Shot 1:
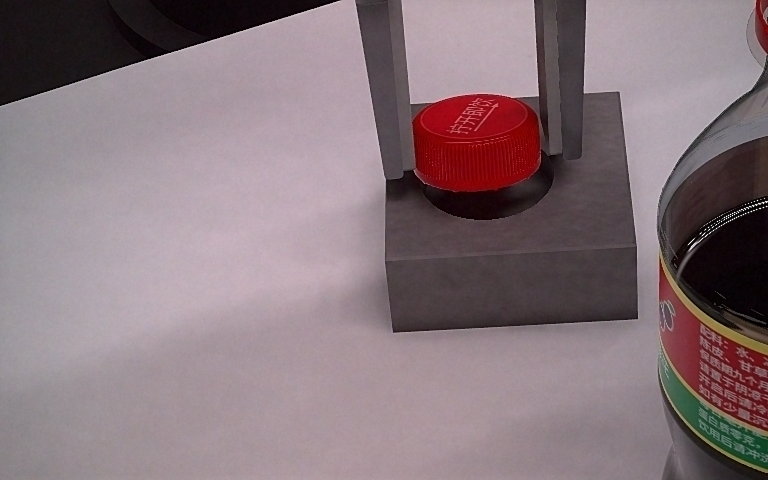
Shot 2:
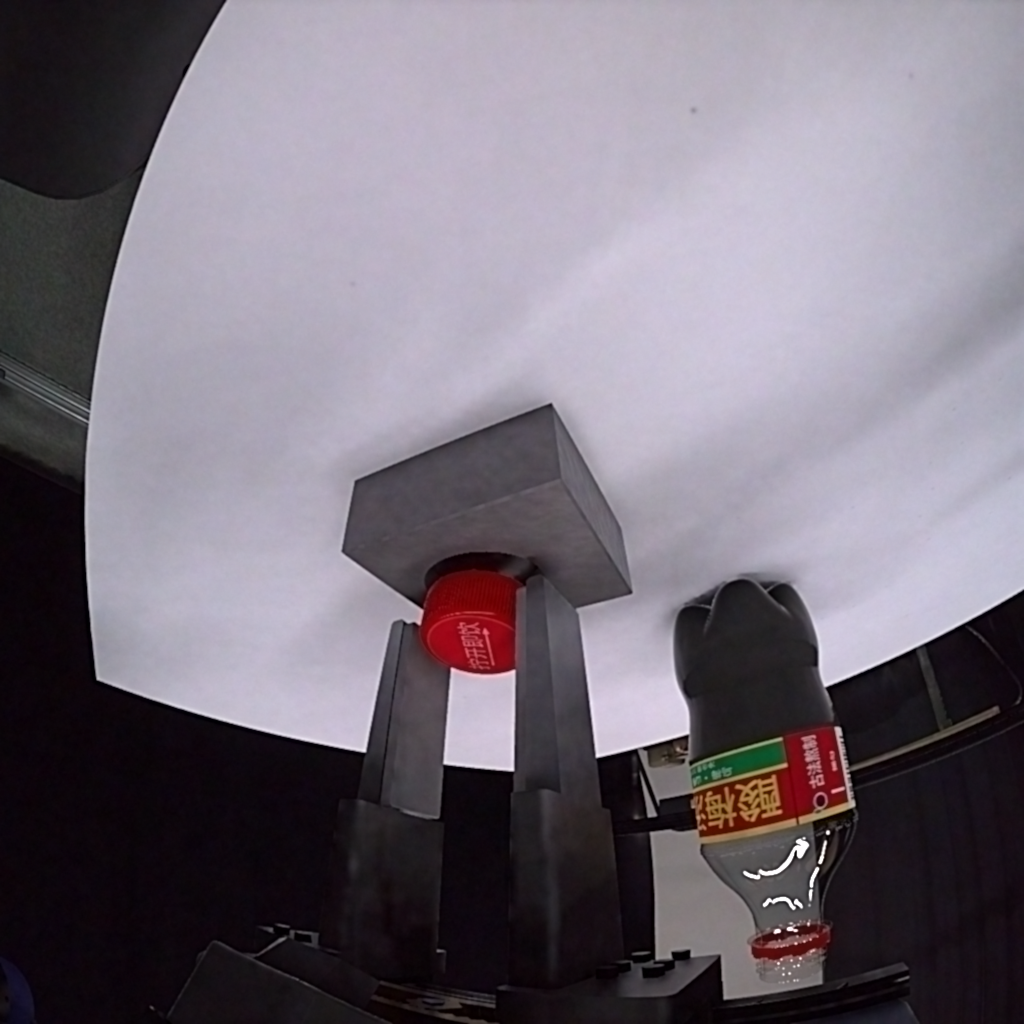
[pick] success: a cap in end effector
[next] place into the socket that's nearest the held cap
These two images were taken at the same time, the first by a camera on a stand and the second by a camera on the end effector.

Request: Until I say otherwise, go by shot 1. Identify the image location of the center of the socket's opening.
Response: (486, 175)
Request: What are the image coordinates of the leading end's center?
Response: (477, 165)
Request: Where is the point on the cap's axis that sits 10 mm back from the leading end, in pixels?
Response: (474, 126)
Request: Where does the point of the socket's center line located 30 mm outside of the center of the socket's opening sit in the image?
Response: (479, 74)
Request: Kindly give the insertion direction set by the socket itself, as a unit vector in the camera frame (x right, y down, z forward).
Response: [0.08, 0.74, 0.66]
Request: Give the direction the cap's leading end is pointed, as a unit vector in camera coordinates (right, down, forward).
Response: [0.08, 0.89, 0.45]
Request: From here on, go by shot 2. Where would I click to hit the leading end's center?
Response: (482, 607)
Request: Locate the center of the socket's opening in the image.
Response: (484, 583)
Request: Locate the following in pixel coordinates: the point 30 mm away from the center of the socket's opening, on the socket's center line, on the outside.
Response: (485, 694)
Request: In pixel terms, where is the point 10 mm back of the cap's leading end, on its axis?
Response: (478, 638)
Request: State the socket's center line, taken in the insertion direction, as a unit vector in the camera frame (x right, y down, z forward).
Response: [-0.03, -0.80, 0.60]
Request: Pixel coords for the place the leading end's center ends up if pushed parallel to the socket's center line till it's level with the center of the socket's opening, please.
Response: (482, 589)
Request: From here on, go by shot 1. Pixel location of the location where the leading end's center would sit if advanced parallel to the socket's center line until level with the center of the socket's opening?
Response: (478, 183)
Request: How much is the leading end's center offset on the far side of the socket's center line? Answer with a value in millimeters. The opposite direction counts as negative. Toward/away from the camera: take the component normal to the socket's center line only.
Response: -2.6
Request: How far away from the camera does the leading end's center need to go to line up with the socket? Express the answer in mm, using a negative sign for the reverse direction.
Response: 2.6
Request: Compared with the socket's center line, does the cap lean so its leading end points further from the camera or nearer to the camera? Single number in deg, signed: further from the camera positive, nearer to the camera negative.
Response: -15
